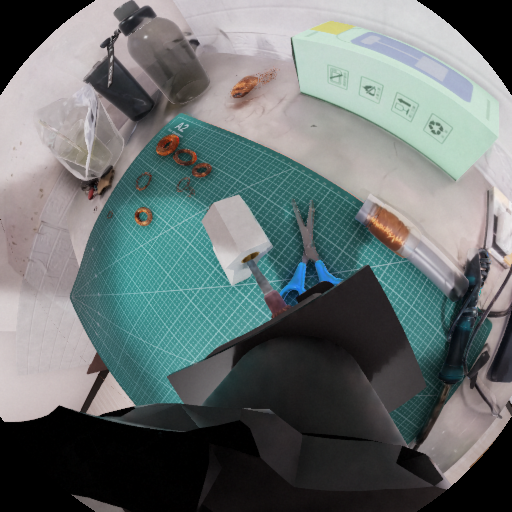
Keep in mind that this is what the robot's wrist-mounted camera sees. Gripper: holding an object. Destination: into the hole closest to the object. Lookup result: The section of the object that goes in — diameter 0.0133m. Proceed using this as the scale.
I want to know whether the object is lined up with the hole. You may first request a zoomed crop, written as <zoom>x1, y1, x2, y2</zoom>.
<zoom>200, 230, 300, 330</zoom>
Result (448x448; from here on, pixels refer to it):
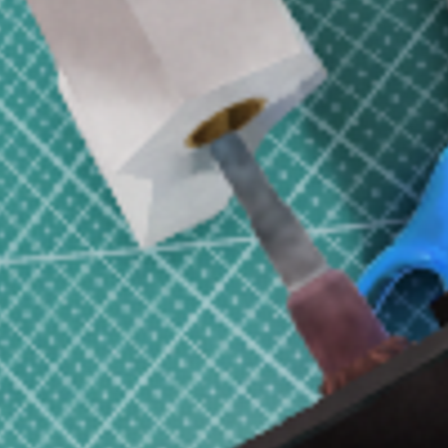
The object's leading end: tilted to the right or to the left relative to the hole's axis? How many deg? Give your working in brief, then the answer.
Leading end at (221, 138)
30 mm back along its center line: (309, 280)
If it were straight, that would be at (304, 283)
The difference has a component of 6.0 px to the right
At about 5.73 px/mm, that's 6.0 / 5.73 = 1.0 mm
Its tail end leans asin(1.0 / 30) = 2° that way, so its leading end points to the left
Final answer: Left, 2°
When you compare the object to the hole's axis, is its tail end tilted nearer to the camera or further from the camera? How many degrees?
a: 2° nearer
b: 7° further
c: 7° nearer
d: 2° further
b
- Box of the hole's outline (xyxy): [191, 100, 260, 144]
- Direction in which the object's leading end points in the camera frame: [-0.52, -0.84, 0.15]
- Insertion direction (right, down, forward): [-0.48, -0.83, 0.28]
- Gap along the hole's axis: 1.9 mm
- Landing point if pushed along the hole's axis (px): (216, 129)
